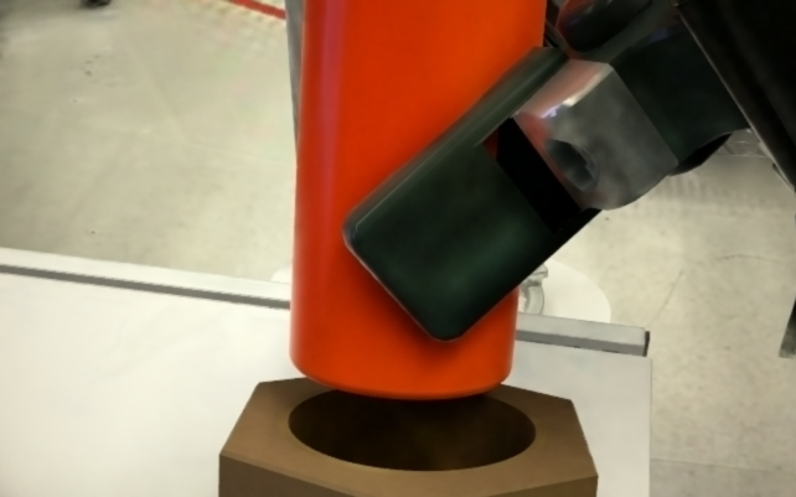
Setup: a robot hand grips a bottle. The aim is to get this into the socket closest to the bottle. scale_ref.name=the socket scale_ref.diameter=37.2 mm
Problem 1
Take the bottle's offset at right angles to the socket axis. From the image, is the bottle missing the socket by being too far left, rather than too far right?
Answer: Yes
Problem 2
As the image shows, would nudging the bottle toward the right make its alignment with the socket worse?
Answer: No
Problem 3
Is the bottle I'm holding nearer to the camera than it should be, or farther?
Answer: It's farther than it should be.
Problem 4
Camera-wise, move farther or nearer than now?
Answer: Nearer
